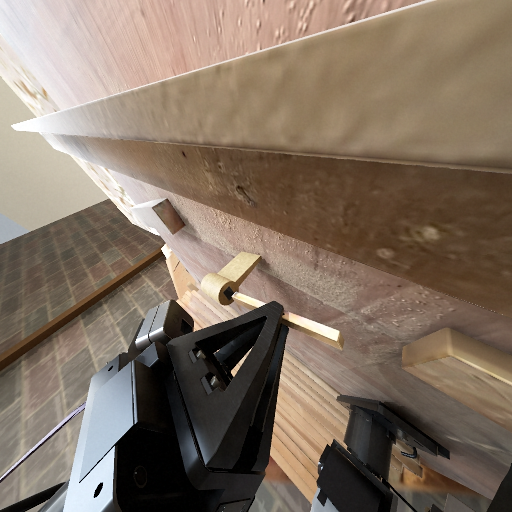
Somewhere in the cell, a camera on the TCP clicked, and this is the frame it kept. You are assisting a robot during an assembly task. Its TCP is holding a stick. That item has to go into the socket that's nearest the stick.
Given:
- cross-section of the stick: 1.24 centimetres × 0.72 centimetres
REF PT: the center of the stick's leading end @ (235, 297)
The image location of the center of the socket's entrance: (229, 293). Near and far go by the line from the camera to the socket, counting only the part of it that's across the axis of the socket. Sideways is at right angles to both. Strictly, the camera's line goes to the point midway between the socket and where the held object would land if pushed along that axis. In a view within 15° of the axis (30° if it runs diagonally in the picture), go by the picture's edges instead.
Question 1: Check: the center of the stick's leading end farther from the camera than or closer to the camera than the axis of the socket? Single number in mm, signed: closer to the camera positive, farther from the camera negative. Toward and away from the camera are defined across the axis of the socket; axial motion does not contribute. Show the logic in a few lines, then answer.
Leading end at (235, 297), socket at (229, 293)
Gap along the axis ≈ 12.0 mm
Pushed straight in, it lands at (228, 293)
Its miss has a component of 0.1 px closer to the camera
Scale that way ≈ 0.65 px/mm
Offset = 0.1 / 0.65 = 0.2 mm
Answer: +0.2

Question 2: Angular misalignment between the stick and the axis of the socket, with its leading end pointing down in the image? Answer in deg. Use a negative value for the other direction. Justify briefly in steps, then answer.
Leading end at (235, 297)
50 mm back along its center line: (274, 313)
If it were straight, that would be at (273, 318)
The difference has a component of 5.1 px up in the image
At about 1.24 px/mm, that's 5.1 / 1.24 = 4.1 mm
Its tail end leans asin(4.1 / 50) = 5° that way, so its leading end points down in the image
Answer: +5

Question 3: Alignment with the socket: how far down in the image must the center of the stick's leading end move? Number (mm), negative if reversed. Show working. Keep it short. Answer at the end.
Leading end at (235, 297), socket at (229, 293)
Gap along the axis ≈ 12.0 mm
Pushed straight in, it lands at (228, 293)
Its miss has a component of 0.3 px down in the image
Scale that way ≈ 0.94 px/mm
Offset = 0.3 / 0.94 = 0.3 mm
Answer: -0.3

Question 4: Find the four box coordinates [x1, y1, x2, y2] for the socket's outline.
[223, 286, 234, 300]

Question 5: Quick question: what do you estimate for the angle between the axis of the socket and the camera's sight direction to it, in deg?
43°
